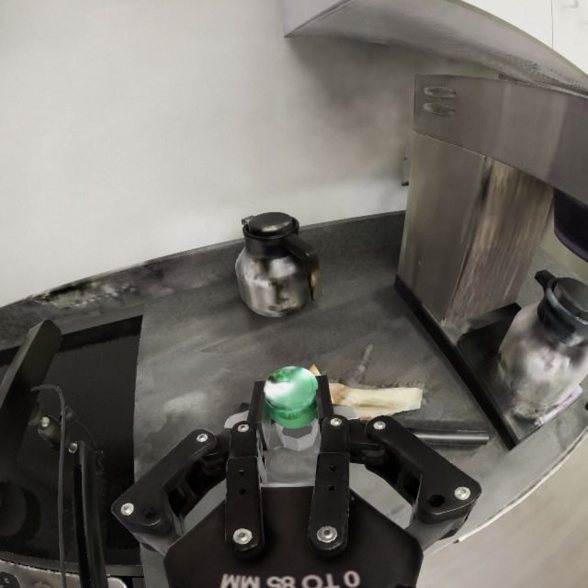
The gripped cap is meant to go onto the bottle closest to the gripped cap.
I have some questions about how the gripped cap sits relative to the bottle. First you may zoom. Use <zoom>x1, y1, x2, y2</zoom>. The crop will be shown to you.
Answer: <zoom>250, 360, 350, 460</zoom>
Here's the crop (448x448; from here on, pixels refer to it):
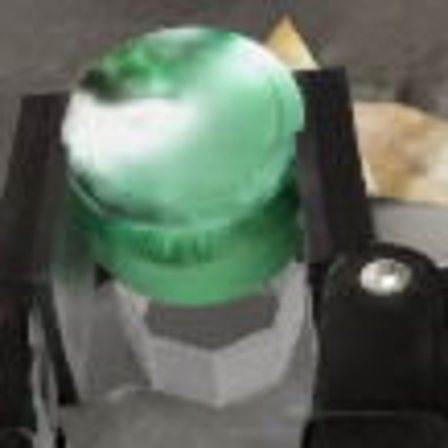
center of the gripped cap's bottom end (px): [198, 205]
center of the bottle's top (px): [208, 279]
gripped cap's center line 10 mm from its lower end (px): [189, 165]
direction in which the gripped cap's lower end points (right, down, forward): [0.11, 0.79, 0.60]
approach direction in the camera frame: [0.06, 0.79, 0.62]
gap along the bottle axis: 9.9 mm
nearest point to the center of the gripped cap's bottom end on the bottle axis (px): [204, 244]
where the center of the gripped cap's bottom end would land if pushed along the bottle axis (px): [202, 241]
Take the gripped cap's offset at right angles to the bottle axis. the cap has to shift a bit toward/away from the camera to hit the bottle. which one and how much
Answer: toward, 6.0 mm
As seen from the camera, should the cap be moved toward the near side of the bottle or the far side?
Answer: near
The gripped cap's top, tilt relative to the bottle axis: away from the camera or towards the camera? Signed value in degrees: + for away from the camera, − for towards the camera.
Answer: 1
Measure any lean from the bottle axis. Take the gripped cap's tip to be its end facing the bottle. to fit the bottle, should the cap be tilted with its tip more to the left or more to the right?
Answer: left
